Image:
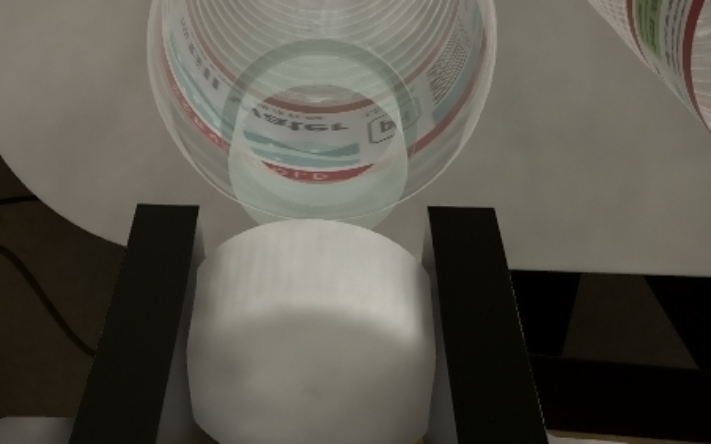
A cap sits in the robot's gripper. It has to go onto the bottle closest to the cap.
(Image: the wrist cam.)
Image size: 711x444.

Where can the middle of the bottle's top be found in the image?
[318, 133]
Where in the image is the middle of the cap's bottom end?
[311, 314]
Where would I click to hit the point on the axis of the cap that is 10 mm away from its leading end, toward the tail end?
[309, 387]
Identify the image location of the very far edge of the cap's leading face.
[309, 395]
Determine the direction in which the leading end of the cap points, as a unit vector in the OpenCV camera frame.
[0.08, -0.58, 0.81]
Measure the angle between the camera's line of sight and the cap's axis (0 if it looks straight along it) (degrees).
46.7
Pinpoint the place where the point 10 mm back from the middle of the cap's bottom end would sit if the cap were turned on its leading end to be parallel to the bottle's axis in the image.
[309, 374]
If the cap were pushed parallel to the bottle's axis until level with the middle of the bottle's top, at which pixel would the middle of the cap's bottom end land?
[316, 165]
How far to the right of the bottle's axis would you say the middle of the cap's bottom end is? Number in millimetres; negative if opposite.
-0.1
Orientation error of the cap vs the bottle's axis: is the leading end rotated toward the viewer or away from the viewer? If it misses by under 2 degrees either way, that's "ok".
Toward
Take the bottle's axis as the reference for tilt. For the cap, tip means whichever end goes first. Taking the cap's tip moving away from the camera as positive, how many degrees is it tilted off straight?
-10.5°
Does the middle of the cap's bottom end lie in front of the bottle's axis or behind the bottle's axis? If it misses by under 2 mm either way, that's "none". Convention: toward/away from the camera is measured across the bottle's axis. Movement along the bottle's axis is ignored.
Behind
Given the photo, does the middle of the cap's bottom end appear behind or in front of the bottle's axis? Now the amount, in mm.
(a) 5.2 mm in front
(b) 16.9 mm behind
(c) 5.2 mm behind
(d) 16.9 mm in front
c
